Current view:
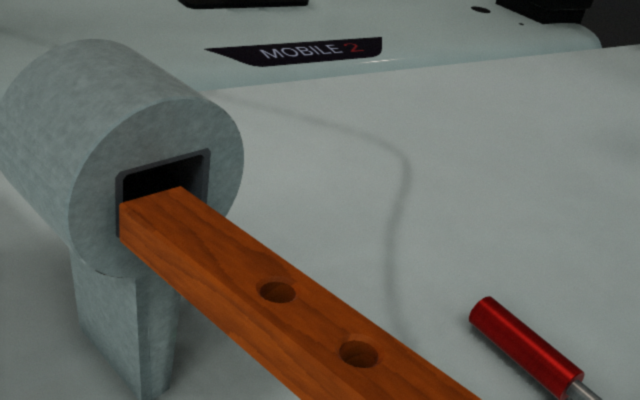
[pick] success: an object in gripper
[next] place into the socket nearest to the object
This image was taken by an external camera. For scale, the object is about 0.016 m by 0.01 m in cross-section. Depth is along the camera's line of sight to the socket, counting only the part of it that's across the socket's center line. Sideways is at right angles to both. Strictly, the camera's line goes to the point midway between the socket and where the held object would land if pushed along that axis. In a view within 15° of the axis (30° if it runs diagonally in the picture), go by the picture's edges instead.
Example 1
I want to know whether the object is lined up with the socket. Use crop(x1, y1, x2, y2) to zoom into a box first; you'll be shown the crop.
crop(0, 40, 360, 400)
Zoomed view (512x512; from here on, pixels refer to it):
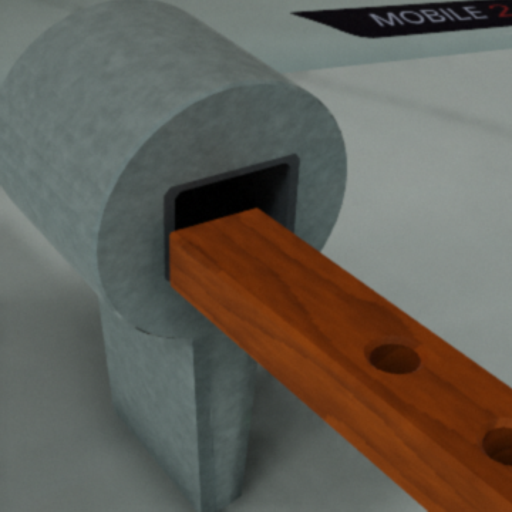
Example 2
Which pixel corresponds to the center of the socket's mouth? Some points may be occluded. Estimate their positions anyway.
(234, 217)
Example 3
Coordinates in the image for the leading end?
(214, 245)
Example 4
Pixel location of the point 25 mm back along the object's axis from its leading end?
(311, 322)
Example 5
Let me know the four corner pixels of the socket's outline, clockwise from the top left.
(174, 193), (290, 161), (285, 237), (175, 274)
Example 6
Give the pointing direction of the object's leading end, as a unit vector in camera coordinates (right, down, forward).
[-0.70, -0.42, 0.58]
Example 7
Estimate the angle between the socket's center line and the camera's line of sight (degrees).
46
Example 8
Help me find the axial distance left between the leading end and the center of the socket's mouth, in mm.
4
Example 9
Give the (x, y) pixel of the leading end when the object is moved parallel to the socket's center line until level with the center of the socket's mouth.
(201, 234)
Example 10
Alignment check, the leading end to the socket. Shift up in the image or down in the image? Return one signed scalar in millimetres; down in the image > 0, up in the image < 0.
-5
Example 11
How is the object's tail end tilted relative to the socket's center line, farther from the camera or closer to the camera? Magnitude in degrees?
2 degrees closer
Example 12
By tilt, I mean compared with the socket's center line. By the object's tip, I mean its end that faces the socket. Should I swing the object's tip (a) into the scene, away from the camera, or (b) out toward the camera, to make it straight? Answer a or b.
b
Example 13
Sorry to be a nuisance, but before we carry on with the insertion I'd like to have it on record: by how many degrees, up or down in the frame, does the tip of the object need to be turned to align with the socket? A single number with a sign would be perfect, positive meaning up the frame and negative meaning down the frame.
+3°
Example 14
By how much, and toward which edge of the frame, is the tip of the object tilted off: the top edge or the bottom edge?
3° toward the bottom edge
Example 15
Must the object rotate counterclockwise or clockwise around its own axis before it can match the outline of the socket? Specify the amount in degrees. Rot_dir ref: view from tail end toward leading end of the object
2 degrees counterclockwise
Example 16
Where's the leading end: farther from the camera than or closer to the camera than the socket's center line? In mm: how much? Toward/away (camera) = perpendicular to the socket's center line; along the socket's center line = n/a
3 mm closer
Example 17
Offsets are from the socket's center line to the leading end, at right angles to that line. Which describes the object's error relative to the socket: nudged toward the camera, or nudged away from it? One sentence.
It's nudged toward the camera.
